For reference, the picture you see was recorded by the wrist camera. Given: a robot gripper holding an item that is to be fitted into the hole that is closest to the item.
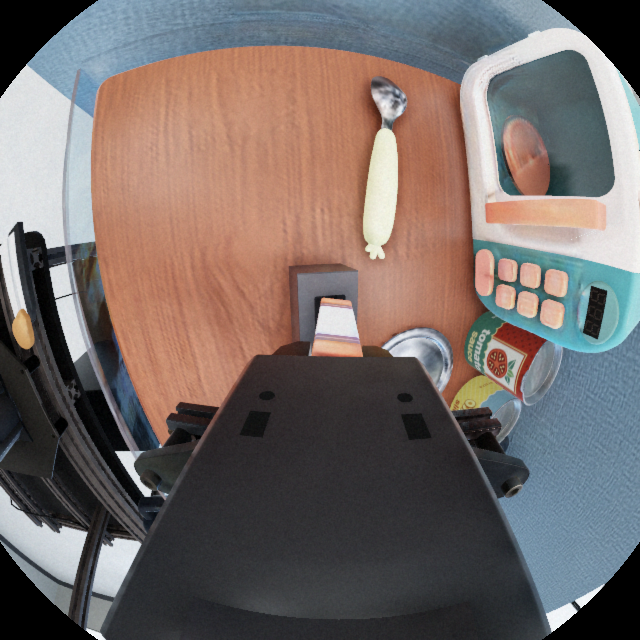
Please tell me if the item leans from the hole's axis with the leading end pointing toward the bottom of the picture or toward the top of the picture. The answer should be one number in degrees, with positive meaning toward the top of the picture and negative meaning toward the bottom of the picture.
0
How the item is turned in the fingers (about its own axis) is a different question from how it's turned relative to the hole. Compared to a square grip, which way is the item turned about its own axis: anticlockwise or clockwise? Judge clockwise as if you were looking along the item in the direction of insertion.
Clockwise
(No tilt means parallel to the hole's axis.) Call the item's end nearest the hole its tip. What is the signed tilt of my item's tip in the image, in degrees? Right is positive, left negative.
17°
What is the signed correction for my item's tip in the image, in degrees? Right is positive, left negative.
-17°
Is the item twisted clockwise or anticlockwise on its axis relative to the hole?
Clockwise
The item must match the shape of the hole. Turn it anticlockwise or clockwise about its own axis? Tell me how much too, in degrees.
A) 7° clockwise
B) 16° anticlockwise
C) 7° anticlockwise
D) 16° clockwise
C
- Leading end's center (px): (331, 337)
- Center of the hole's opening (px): (330, 335)
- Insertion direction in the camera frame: [-0.24, -0.32, 0.92]
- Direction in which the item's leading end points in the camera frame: [0.05, -0.33, 0.94]
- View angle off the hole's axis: 27°
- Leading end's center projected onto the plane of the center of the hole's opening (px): (329, 335)
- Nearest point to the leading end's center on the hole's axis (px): (332, 338)
